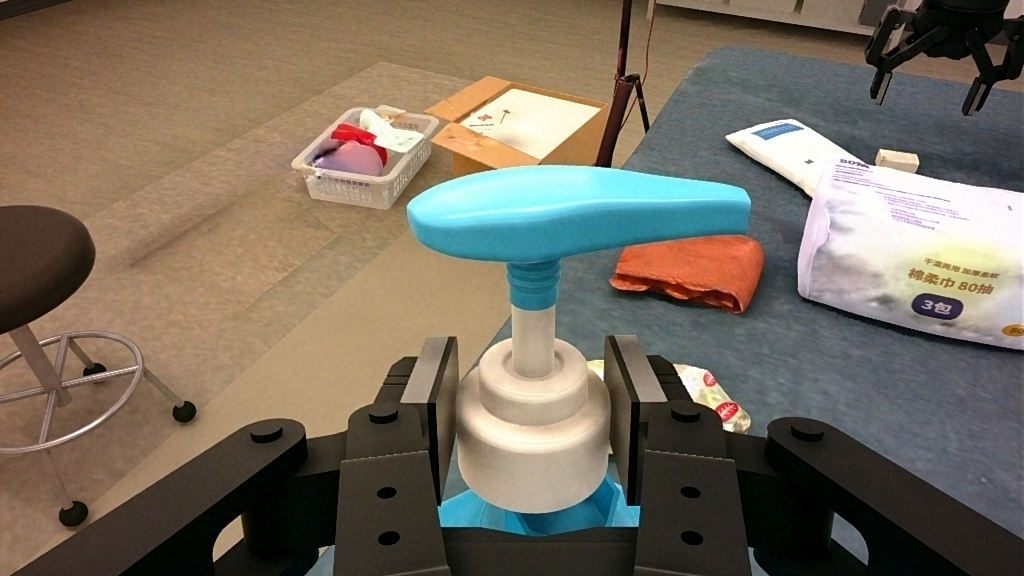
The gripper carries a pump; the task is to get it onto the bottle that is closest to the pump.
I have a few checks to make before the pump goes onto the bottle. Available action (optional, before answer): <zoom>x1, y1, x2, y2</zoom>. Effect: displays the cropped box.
<zoom>310, 36, 850, 576</zoom>
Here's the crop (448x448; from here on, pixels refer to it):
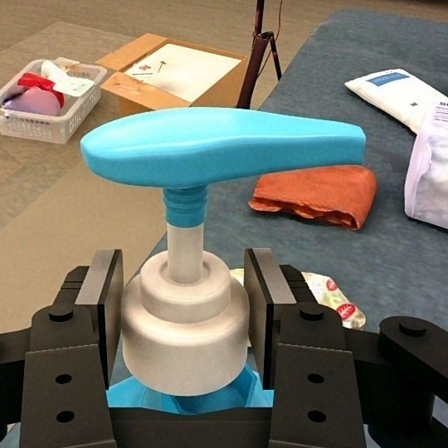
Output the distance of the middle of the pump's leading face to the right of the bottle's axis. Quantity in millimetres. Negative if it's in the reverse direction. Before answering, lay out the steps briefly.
Bottom at [184, 347], bottle at [209, 380]
Gap along the axis ≈ 20.4 mm
Pushed straight on, it lands at [182, 388]
Its miss has a component of 26.4 px left
Scale that way ≈ 3.21 px/mm
Offset = 26.4 / 3.21 = 8.2 mm
=> -8.2
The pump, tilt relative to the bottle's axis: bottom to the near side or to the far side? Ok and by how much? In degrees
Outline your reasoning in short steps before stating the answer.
Bottom at [184, 347]
50 mm back along its center line: [185, 193]
If it were straight, that would be at [191, 213]
The difference has a component of 22.8 px to the far side
At about 2.63 px/mm, that's 22.8 / 2.63 = 8.7 mm
Its back end leans asin(8.7 / 50) = 10° that way, so its bottom points to the near side
=> 10 degrees to the near side
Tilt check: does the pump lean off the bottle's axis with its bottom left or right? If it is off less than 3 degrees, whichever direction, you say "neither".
neither
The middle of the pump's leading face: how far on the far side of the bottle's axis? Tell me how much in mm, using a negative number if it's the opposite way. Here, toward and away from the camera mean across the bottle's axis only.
-3.8
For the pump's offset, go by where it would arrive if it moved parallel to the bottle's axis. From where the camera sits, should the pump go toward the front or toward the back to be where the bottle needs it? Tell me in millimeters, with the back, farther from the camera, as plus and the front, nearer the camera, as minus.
+3.8 mm
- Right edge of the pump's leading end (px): [247, 351]
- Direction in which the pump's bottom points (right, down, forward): [0.01, 0.87, 0.48]
